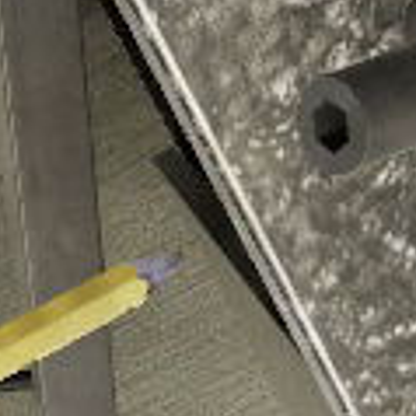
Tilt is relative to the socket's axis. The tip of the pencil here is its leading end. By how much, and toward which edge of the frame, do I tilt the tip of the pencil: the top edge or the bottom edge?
5.8° toward the bottom edge

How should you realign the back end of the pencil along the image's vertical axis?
Tilt it up

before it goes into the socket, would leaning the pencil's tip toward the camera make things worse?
no

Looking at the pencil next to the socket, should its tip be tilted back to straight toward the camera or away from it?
Its tip should be tilted back toward the camera.

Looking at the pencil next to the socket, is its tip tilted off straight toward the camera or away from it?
Its tip is tilted off away from the camera.

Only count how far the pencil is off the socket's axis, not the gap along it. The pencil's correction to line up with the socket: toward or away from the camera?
Toward

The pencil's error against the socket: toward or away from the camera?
Away

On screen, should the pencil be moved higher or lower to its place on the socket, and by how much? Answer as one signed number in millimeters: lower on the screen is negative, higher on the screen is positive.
+11 mm
